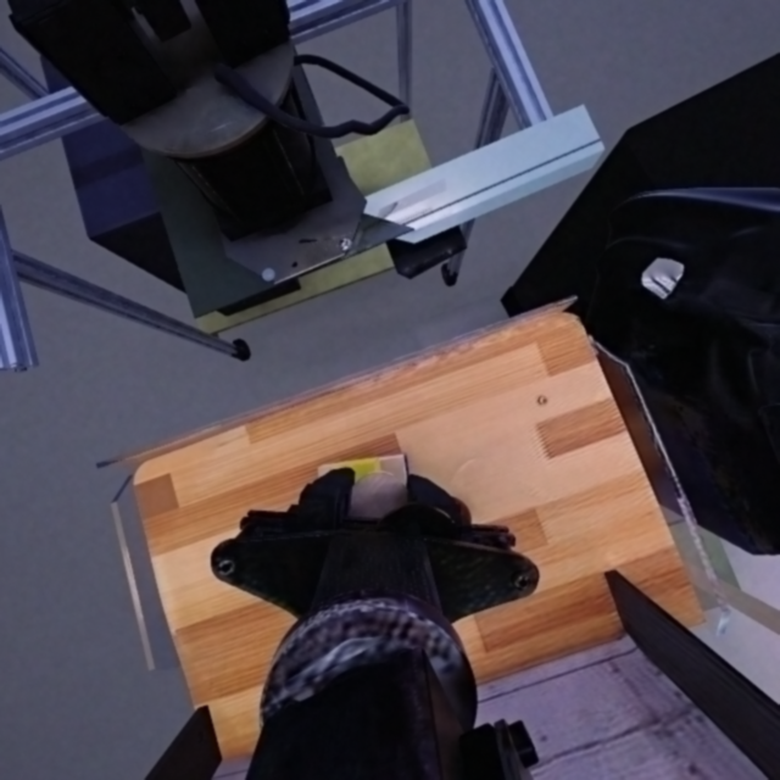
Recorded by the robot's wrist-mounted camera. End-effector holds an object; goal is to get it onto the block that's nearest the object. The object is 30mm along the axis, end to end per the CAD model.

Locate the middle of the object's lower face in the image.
x=378, y=498

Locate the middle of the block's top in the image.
x=355, y=488

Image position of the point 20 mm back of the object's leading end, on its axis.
x=378, y=502

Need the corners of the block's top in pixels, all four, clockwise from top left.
x=329, y=467, x=375, y=461, x=382, y=510, x=335, y=516

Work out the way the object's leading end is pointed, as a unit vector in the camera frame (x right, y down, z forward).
[-0.04, 0.20, 0.98]

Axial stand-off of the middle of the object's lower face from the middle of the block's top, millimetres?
Unclear when looking along the axis: probably 10 to 33 mm. A side view would help.

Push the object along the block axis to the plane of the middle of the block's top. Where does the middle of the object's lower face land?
x=382, y=490

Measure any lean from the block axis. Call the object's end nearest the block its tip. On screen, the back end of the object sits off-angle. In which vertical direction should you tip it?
Down

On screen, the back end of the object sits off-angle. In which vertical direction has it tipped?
Up

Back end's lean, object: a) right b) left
a

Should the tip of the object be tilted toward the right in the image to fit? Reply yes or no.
yes
